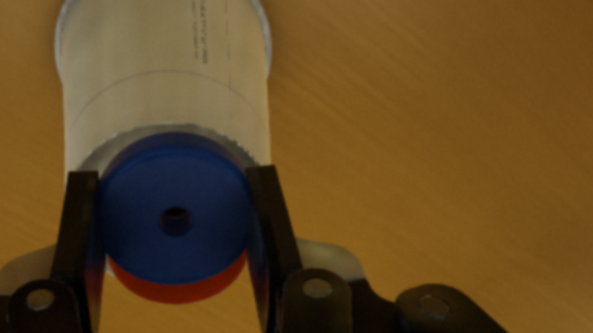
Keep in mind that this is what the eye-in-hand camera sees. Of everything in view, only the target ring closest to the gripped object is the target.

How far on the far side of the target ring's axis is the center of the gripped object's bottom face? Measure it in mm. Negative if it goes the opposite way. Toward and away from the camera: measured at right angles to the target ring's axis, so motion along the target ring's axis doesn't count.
-21.5
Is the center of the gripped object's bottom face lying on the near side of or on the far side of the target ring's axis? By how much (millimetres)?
Near side, 21.5 mm
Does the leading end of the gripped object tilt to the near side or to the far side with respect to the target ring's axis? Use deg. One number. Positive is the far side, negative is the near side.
5.9
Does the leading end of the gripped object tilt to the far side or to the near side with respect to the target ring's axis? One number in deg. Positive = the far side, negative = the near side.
5.9
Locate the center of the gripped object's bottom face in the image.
(174, 200)
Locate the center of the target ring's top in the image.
(178, 256)
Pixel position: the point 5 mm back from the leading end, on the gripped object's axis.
(175, 211)
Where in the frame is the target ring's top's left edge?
(107, 260)
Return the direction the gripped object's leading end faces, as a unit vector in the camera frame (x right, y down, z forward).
[-0.03, -0.53, 0.85]
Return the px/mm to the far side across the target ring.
2.9
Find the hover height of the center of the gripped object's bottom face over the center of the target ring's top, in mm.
4.2 mm
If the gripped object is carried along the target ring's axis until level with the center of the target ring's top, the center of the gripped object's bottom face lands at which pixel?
(174, 190)
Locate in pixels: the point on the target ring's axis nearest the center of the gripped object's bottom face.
(178, 267)
